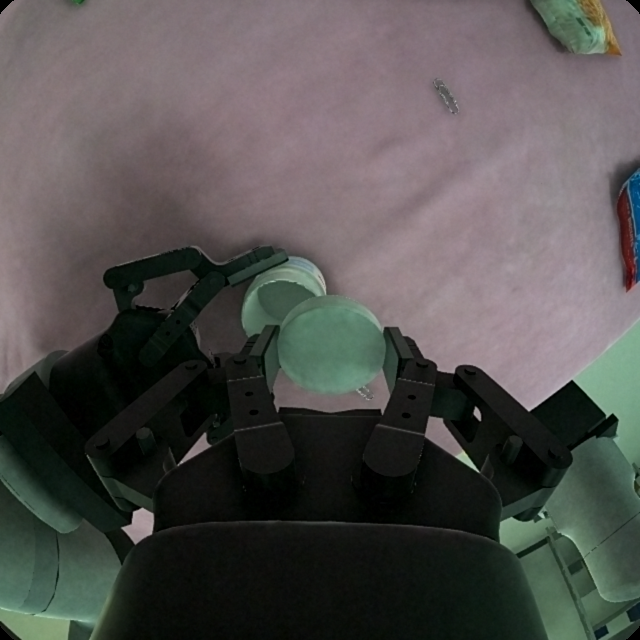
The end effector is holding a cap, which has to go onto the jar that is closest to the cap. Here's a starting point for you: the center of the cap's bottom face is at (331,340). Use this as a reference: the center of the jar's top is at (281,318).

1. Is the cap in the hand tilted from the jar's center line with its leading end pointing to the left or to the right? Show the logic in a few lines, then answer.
Leading end at (331,340)
10 mm back along its center line: (330,351)
If it were straight, that would be at (331,350)
The difference has a component of 1.2 px to the left
At about 1.99 px/mm, that's 1.2 / 1.99 = 0.6 mm
Its back end leans asin(0.6 / 10) = 3° that way, so its leading end points to the right
Answer: right
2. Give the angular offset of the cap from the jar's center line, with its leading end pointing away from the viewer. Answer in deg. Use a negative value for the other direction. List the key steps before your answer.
Leading end at (331,340)
10 mm back along its center line: (330,351)
If it were straight, that would be at (331,350)
The difference has a component of 1.8 px away from the viewer
At about 1.73 px/mm, that's 1.8 / 1.73 = 1.0 mm
Its back end leans asin(1.0 / 10) = 6° that way, so its leading end points toward the viewer
Answer: -6
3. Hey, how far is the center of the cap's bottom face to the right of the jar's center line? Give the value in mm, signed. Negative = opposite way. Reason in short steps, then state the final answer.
Leading end at (331,340), jar at (281,318)
Gap along the axis ≈ 7.6 mm
Pushed straight on, it lands at (330,334)
Its miss has a component of 49.4 px to the right
Scale that way ≈ 1.84 px/mm
Offset = 49.4 / 1.84 = 26.8 mm
Answer: +26.8
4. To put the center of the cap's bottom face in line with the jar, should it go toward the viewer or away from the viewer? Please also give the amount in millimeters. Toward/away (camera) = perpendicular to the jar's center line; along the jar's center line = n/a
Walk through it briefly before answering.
Leading end at (331,340), jar at (281,318)
Gap along the axis ≈ 7.6 mm
Pushed straight on, it lands at (330,334)
Its miss has a component of 12.3 px away from the viewer
Scale that way ≈ 1.66 px/mm
Offset = 12.3 / 1.66 = 7.4 mm
Answer: 7.4 mm toward
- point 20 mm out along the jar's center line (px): (277,336)
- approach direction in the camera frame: [-0.01, -0.42, 0.91]
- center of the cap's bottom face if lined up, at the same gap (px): (280,324)
